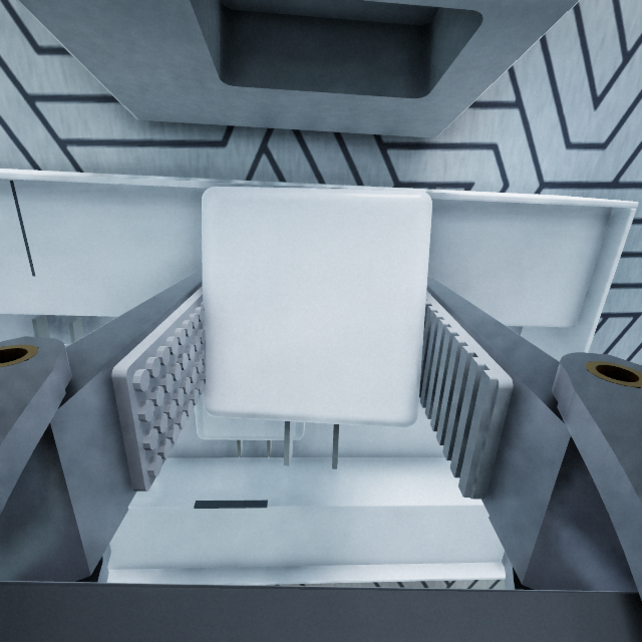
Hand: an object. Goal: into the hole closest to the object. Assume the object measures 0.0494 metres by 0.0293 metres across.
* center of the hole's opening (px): (332, 55)
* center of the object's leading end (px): (319, 198)
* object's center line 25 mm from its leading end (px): (316, 300)
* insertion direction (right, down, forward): [0.03, -0.99, -0.12]
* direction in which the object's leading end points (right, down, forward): [0.03, -0.99, -0.13]
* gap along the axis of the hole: 30 mm
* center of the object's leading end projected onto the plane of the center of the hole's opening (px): (323, 66)
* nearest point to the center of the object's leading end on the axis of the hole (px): (327, 194)
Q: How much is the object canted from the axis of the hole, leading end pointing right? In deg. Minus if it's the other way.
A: 0
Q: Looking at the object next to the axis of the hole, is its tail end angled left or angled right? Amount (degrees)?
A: 0°
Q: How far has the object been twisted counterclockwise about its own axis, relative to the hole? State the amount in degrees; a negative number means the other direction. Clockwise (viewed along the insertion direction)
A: +8
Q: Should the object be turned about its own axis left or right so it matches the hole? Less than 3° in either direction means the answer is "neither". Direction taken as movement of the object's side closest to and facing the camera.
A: right
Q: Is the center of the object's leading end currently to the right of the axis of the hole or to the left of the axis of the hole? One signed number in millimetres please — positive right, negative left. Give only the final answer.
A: -2
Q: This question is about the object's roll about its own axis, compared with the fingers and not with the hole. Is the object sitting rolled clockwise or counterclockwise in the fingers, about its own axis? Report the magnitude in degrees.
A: 5° counterclockwise
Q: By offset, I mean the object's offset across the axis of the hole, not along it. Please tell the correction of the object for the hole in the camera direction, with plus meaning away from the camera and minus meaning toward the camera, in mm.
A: -4 mm
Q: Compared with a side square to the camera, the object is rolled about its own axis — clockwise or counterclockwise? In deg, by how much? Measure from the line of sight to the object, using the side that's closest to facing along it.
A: 5° counterclockwise
